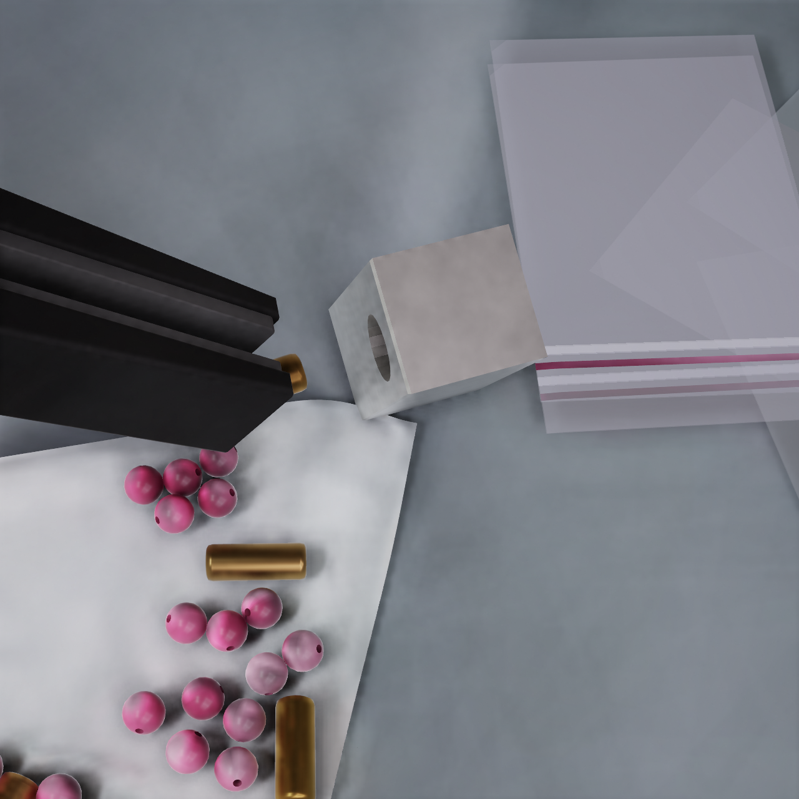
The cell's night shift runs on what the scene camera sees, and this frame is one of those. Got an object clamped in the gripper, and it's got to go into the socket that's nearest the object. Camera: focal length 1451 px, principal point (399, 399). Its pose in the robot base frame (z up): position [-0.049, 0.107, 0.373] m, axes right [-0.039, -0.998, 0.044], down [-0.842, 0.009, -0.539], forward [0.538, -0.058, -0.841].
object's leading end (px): (302, 370)
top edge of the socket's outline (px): (369, 314)
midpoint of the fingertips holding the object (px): (236, 371)
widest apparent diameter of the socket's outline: 70 px
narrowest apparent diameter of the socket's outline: 15 px
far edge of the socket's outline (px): (371, 349)
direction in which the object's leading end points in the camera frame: [0.94, -0.31, 0.16]
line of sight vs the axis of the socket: 77.9°
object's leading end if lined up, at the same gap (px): (299, 369)
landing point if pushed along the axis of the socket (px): (382, 349)

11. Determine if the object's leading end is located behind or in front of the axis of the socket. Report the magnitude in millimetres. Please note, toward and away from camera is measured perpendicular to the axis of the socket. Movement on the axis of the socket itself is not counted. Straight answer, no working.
in front, 3.0 mm

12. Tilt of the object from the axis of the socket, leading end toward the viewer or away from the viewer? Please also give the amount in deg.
toward, 3.0°

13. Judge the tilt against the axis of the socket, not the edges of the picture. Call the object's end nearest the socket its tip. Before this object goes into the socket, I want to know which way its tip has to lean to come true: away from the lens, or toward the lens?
Away from the lens

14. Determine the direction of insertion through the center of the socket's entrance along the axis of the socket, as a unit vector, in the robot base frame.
[0.30, -0.95, 0.00]

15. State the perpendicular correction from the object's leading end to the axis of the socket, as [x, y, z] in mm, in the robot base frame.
[1.8, 0.6, -2.3]

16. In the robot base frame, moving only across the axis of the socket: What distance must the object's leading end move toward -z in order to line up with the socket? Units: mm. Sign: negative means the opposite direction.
2.3

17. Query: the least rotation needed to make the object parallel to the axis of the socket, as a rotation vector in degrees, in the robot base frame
[4, 1, -1]

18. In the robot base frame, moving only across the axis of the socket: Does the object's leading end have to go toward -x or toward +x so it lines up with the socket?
+x
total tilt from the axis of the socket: 4.4°
